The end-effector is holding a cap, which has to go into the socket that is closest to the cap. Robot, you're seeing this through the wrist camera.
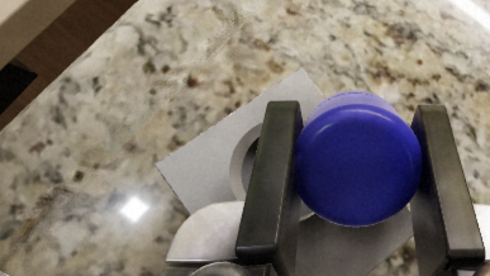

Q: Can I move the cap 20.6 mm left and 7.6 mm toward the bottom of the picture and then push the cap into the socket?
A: No. Swing the cap's back end 3.1° right and 27.6° toward the top of the picture, pivoting on its leading end. Then make that move, and slide it straight in.
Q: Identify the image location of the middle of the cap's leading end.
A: (354, 141)
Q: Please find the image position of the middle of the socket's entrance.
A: (284, 169)
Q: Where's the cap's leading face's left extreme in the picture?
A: (302, 140)
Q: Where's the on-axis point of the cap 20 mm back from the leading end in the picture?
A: (357, 170)
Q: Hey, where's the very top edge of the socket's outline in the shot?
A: (286, 117)
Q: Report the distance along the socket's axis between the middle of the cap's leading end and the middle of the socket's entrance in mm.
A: Can't tell exactly from nearly end-on: about 4 to 15 mm. A side view would settle it.
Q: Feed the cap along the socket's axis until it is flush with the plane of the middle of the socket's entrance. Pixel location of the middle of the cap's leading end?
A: (351, 145)
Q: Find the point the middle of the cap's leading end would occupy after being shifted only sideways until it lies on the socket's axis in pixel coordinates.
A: (280, 167)
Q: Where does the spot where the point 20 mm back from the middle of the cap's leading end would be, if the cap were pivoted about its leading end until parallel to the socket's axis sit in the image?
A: (363, 128)
